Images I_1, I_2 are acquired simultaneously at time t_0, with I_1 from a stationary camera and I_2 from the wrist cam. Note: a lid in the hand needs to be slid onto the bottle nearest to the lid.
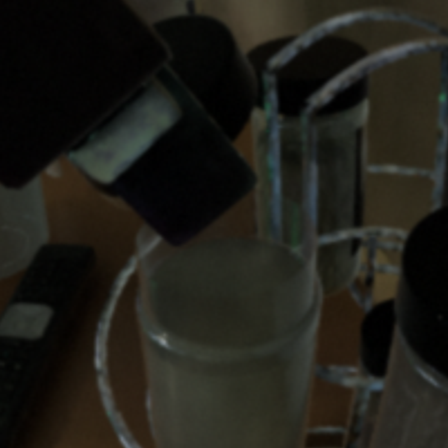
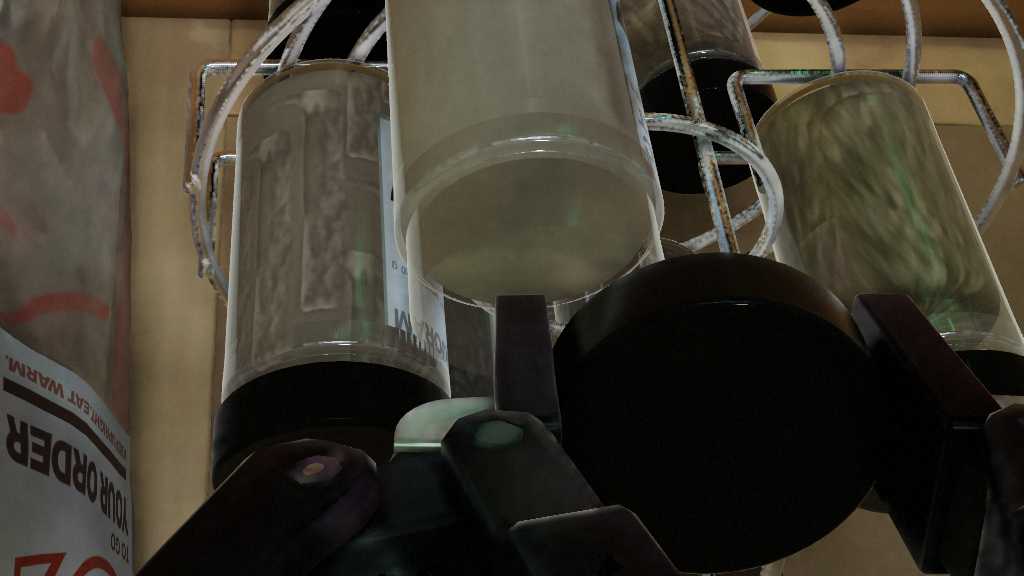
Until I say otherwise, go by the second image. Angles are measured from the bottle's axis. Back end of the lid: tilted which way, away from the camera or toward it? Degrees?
Toward the camera, 23.8°

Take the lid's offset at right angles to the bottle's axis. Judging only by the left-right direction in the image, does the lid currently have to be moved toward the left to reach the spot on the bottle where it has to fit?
Yes

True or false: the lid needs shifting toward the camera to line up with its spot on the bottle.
False
